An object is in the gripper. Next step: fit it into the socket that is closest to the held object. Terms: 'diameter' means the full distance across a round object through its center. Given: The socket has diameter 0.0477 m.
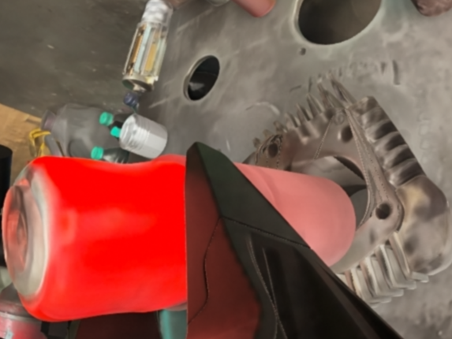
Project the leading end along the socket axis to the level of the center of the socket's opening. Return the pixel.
(320, 225)
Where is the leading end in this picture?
(313, 223)
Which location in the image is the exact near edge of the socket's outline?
(363, 215)
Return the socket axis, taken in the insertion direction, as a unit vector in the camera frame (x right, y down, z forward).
[0.79, 0.28, 0.54]
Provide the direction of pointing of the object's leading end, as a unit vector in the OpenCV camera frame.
[0.80, 0.08, 0.60]
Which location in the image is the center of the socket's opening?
(325, 200)
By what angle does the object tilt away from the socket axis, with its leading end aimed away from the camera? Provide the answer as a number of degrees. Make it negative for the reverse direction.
+6
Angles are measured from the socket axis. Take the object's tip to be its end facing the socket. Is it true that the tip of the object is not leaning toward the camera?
Yes
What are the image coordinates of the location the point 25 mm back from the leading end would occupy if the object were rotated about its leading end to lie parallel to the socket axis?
(287, 213)
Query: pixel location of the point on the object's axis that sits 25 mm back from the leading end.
(288, 225)
